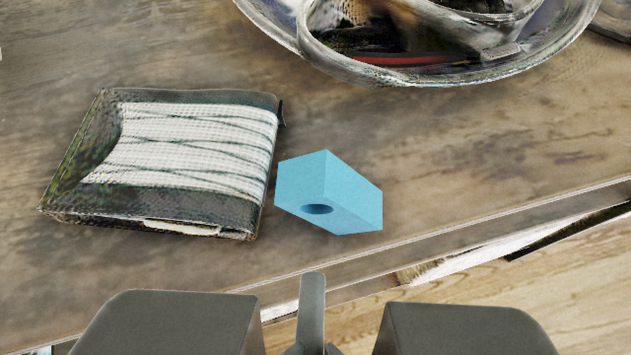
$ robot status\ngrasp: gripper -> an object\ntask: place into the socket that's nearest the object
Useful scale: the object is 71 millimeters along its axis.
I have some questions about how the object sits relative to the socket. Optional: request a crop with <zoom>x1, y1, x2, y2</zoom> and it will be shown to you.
<zoom>160, 135, 380, 355</zoom>
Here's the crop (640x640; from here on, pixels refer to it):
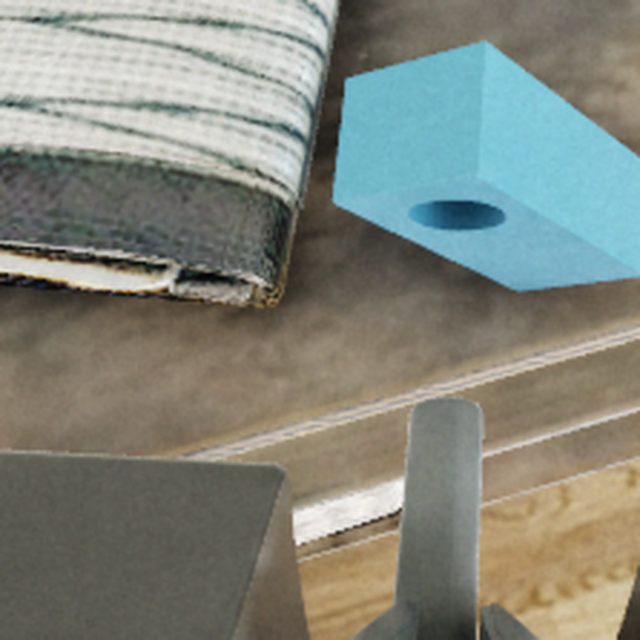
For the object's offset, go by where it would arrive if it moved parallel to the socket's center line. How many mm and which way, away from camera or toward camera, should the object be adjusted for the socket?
7 mm toward the camera.
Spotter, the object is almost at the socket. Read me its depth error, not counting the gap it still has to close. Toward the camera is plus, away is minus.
-7 mm
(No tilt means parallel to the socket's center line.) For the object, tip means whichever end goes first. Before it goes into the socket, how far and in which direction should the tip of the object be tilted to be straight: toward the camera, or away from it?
10° toward the camera
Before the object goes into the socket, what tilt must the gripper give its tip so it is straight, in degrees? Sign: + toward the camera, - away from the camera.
+10°
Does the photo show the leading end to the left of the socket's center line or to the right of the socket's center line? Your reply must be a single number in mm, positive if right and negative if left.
0
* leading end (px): (447, 403)
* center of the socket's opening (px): (456, 215)
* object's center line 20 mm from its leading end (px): (439, 538)
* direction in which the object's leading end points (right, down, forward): [0.05, -0.83, 0.55]
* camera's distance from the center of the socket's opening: 17.6 cm
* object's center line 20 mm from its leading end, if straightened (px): (438, 541)
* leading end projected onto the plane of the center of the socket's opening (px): (458, 229)
